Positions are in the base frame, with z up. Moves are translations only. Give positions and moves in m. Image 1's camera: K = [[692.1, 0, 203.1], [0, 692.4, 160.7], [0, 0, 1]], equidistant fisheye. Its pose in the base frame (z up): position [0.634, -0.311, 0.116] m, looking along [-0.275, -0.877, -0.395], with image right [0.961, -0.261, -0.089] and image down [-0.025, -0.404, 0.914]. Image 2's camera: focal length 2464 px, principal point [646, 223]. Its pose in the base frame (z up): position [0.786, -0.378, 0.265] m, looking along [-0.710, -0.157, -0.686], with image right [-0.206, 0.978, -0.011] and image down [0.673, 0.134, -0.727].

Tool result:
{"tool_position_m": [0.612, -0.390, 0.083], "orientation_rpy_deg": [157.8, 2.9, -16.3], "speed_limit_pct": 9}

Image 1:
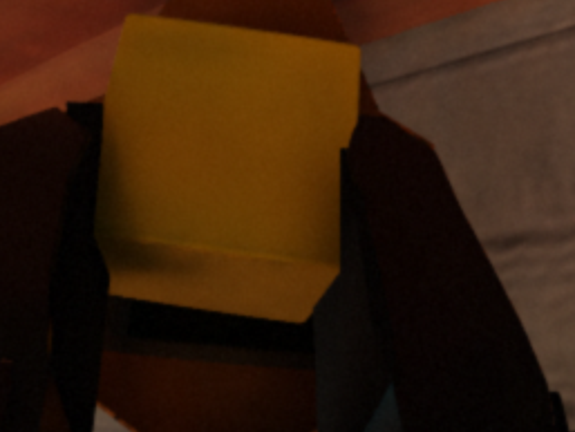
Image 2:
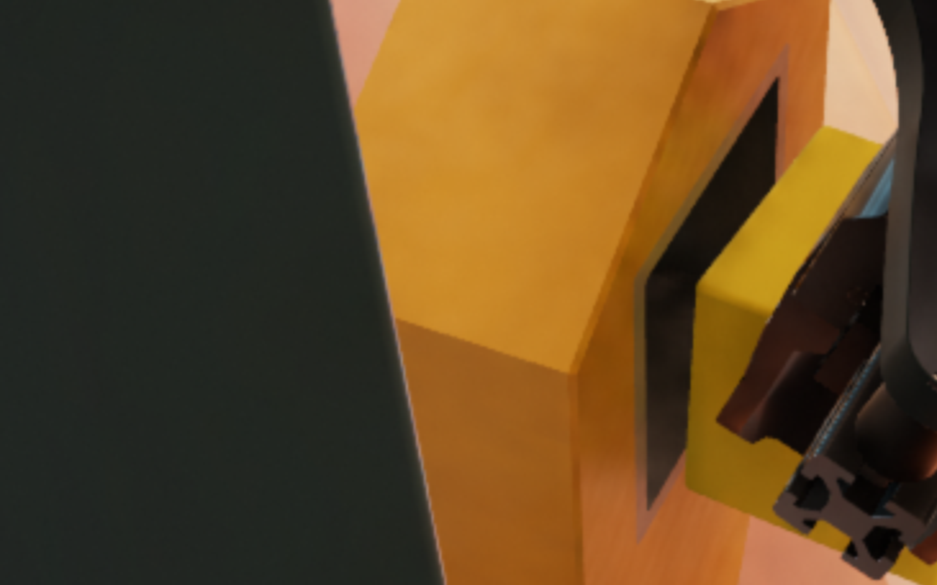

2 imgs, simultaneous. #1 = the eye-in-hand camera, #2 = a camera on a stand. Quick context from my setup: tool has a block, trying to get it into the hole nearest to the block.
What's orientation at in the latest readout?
[157.8, 2.9, -16.3]

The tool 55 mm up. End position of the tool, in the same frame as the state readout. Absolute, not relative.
[0.612, -0.390, 0.138]

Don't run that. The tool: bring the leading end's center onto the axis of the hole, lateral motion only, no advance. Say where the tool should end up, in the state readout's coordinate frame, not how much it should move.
[0.614, -0.390, 0.085]
